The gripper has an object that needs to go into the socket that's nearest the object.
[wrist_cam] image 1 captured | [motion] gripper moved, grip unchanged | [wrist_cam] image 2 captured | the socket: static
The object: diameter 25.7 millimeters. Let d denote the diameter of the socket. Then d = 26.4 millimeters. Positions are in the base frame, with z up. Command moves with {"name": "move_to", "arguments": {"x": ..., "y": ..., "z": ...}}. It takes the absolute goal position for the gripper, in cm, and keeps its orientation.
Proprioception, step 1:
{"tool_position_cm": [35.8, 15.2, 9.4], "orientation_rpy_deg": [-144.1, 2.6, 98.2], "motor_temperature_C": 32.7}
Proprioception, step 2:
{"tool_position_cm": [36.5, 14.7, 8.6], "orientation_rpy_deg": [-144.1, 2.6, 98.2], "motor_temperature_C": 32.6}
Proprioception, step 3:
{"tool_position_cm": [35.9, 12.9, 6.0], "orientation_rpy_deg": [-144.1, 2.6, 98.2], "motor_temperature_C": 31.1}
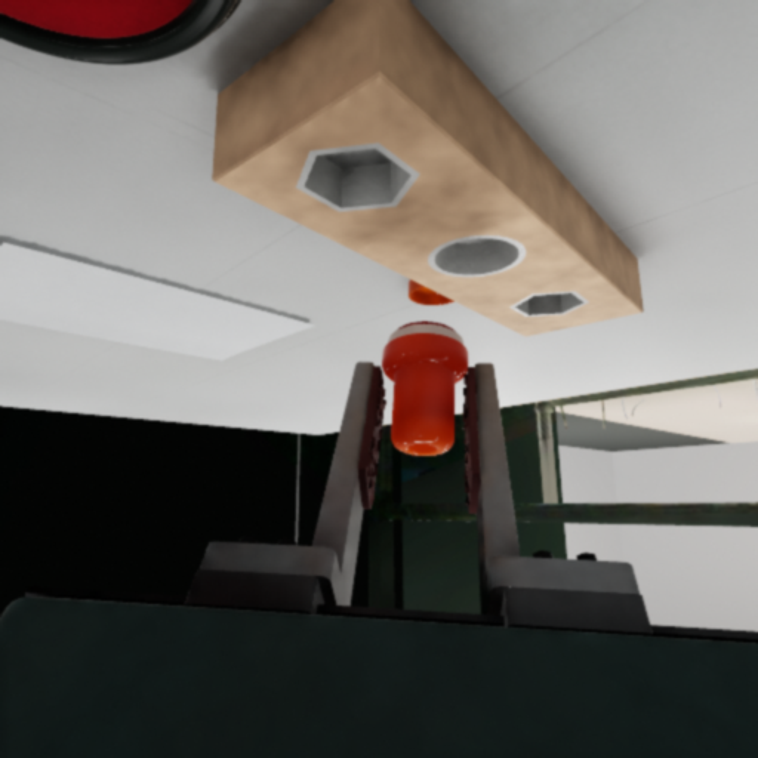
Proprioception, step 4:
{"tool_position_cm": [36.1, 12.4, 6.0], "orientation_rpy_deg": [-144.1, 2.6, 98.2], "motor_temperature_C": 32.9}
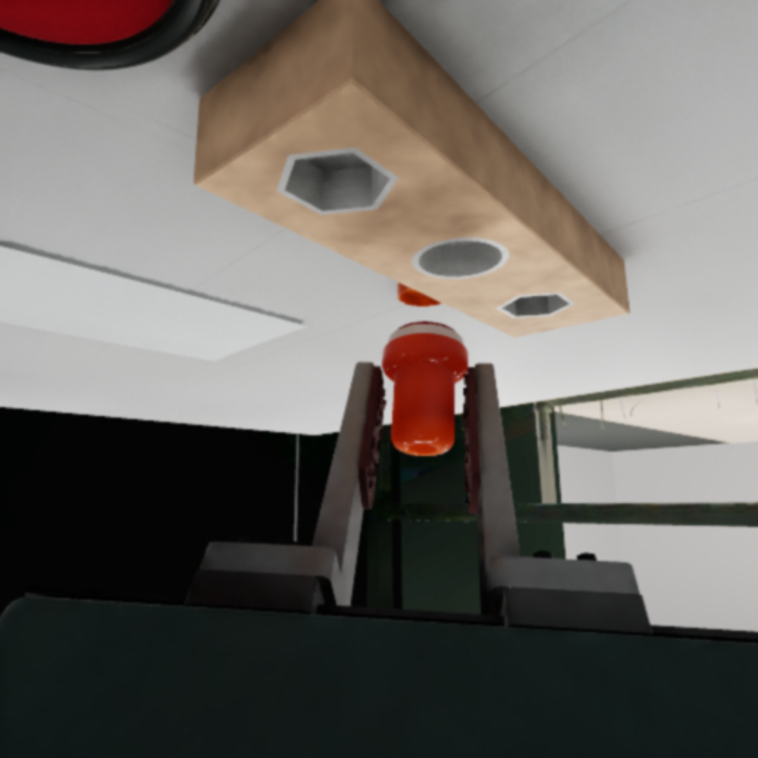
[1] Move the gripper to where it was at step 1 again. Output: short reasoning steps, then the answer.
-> Now at [36.1, 12.4, 6.0]
Move by [-0.3, 2.8, 3.4]
x: 36.1 - 0.3 = 35.8
y: 12.4 + 2.8 = 15.2
z: 6.0 + 3.4 = 9.4
Answer: {"name": "move_to", "arguments": {"x": 35.8, "y": 15.2, "z": 9.4}}
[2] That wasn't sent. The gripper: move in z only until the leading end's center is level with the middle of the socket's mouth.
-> {"name": "move_to", "arguments": {"x": 36.1, "y": 12.4, "z": 3.3}}
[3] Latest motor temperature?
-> 32.9 C
